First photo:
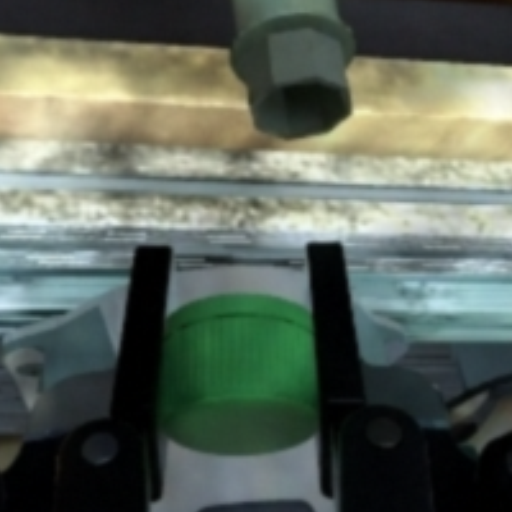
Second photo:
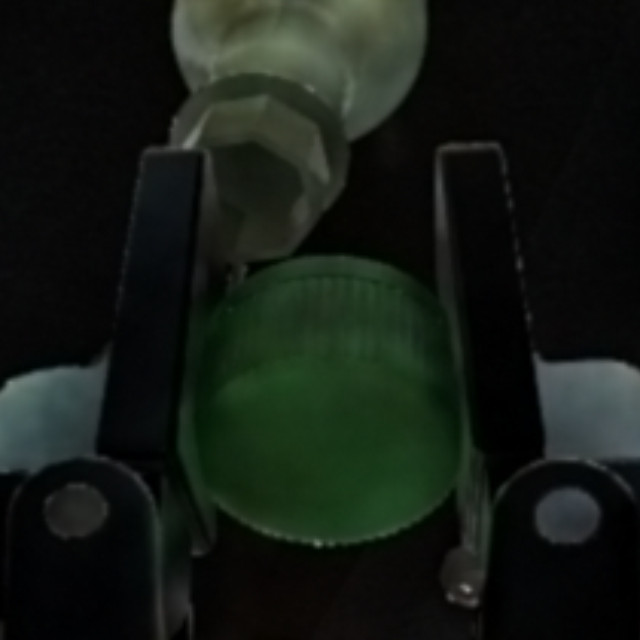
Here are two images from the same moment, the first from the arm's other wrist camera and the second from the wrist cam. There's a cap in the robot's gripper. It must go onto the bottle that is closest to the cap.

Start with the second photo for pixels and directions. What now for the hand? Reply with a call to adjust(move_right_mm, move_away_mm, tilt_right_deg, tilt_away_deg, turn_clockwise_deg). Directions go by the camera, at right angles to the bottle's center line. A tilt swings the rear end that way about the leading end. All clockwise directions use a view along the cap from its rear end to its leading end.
adjust(-14.3, 7.3, -4, -1, 0)
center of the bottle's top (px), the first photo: (301, 109)
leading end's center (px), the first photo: (240, 330)
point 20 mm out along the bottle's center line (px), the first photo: (316, 199)
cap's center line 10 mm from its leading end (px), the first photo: (241, 391)
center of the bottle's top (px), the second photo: (243, 198)
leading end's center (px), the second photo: (330, 357)
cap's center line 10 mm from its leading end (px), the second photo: (328, 419)
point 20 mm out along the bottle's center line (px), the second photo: (217, 275)
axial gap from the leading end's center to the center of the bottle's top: 41.2 mm
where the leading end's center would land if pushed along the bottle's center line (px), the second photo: (358, 177)
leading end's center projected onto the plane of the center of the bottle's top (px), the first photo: (222, 125)

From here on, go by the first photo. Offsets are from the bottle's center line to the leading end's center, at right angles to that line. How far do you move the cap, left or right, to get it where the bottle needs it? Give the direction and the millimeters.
15.9 mm right

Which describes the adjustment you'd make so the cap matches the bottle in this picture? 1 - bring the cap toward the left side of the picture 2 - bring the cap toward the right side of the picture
2
